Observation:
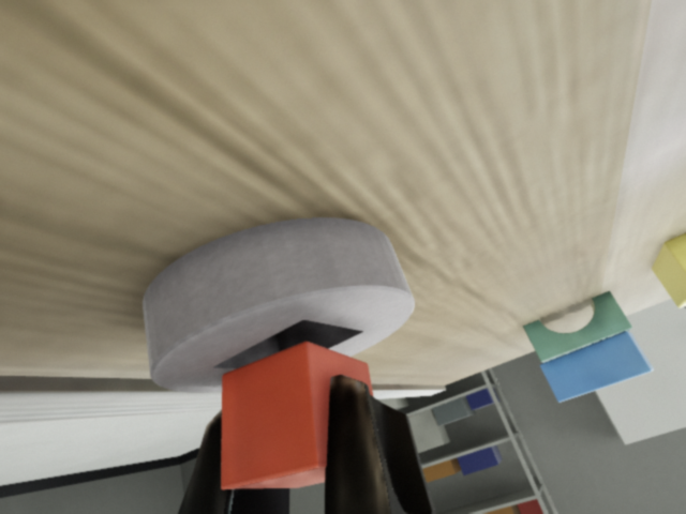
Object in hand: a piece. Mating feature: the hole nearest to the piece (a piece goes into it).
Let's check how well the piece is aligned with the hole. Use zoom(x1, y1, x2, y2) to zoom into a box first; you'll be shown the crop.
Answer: zoom(140, 254, 400, 514)
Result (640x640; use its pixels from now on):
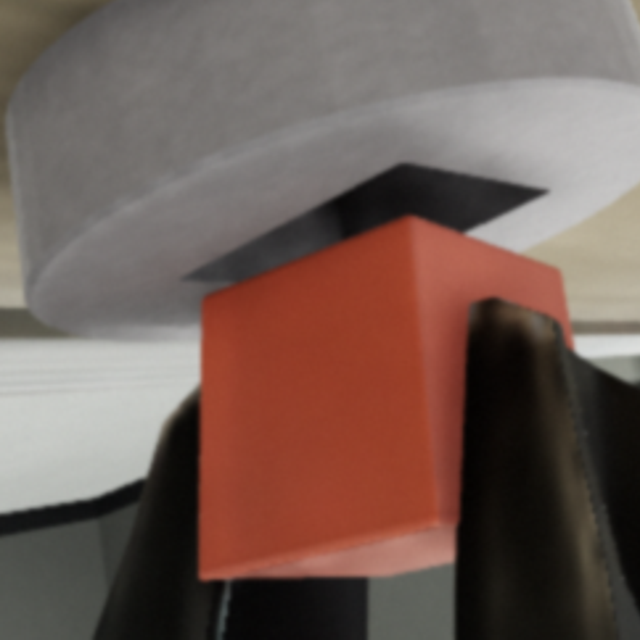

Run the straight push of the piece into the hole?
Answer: No. Tilt the piece's rear end 9 degrees right and 5 degrees away from the camera, pivoting on its leading end. Move the piece 1.7 mm toward the camera. Then slide it straight in.

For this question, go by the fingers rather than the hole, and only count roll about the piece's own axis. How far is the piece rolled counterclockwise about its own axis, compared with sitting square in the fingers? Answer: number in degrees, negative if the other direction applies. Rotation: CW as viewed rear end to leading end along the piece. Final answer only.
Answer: 6
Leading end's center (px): [387, 280]
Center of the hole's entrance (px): [374, 233]
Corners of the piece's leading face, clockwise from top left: [198, 295], [409, 210], [563, 267], [371, 333]
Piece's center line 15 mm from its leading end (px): [399, 418]
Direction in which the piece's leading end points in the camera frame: [-0.13, -0.84, 0.52]
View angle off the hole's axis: 74 degrees
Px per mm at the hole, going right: 9.0
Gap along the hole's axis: 5.2 mm
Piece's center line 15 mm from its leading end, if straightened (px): [422, 415]
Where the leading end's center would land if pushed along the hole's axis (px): [376, 237]
